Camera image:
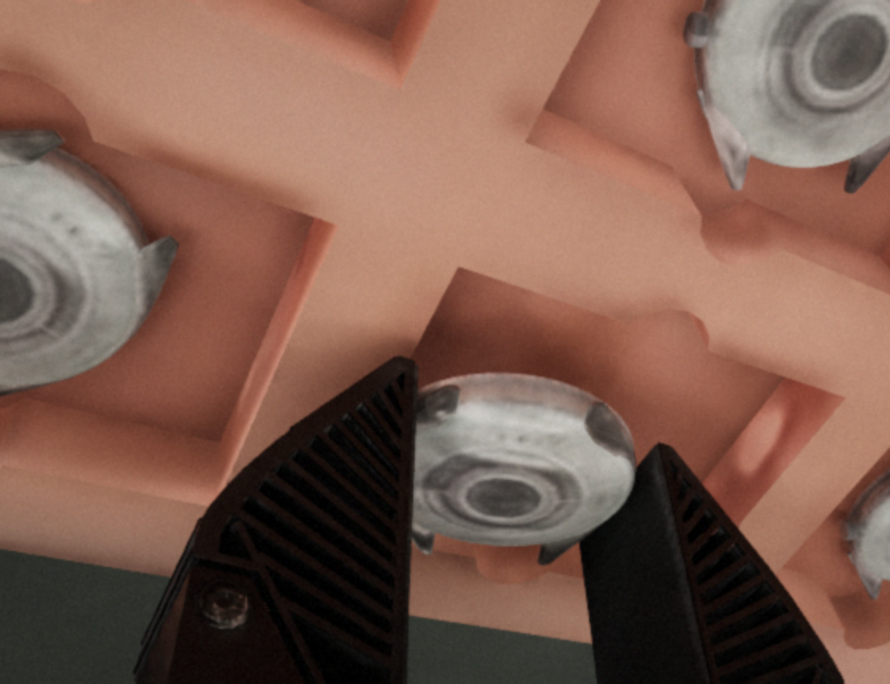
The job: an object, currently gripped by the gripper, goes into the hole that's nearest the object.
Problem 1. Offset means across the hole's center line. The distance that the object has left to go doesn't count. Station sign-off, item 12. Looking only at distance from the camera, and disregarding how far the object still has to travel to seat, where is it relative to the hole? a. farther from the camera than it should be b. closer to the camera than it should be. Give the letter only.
b
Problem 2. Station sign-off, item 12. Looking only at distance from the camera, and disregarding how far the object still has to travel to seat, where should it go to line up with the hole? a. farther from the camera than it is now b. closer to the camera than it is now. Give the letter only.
a
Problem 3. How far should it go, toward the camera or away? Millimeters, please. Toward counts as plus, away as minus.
-18 mm
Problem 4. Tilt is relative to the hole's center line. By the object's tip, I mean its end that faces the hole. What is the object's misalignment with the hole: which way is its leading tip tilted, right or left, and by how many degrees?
Right, 15 degrees
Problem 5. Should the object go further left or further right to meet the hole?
right
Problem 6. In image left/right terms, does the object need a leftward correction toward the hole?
No
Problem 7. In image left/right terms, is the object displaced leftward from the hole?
Yes
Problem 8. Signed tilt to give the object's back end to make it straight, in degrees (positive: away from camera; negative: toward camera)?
-9°
